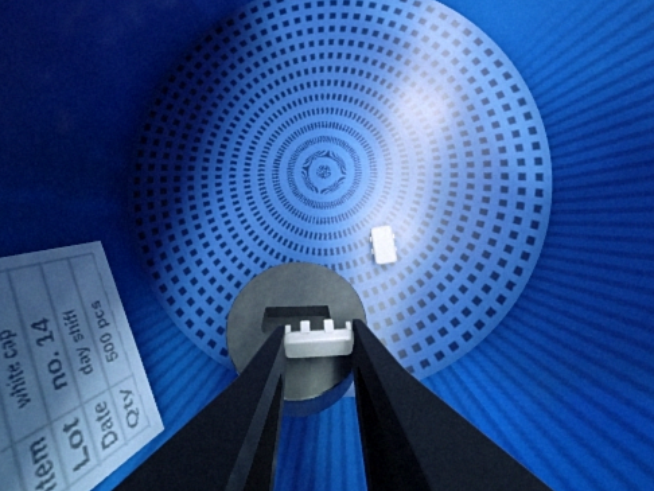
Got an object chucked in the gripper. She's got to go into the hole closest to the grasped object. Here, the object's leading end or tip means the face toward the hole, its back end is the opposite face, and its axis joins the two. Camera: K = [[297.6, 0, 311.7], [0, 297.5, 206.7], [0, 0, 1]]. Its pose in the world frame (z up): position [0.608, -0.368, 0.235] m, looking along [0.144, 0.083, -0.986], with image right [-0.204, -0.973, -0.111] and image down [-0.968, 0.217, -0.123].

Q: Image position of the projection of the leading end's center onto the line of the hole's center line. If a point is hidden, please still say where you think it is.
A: (296, 315)
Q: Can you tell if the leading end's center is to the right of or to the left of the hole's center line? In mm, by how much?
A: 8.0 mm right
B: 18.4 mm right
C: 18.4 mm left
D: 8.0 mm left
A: A
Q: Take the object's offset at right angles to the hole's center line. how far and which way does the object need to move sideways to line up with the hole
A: 8.0 mm left
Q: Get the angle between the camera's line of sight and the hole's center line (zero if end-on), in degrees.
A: 26 deg
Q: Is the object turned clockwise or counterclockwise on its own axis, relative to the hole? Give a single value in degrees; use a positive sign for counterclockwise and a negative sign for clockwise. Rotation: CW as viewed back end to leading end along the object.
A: 1
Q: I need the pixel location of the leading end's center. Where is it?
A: (318, 348)
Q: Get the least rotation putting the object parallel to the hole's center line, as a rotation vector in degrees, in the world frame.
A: [0, -1, 0]
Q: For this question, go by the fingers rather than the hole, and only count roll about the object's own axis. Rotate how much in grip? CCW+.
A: -4°
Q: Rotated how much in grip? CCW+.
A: +4°
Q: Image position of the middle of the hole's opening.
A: (296, 318)
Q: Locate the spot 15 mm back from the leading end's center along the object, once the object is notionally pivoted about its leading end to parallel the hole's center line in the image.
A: (318, 331)
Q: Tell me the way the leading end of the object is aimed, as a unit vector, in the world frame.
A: [-0.62, 0.20, -0.76]
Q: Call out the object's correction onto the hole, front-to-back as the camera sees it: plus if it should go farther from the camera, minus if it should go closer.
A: +13.3 mm
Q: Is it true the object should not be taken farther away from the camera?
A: No
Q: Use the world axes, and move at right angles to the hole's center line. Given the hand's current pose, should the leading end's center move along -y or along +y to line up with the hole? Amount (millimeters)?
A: +y, 7.3 mm
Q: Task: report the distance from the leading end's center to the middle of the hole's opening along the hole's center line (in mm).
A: 2.7 mm
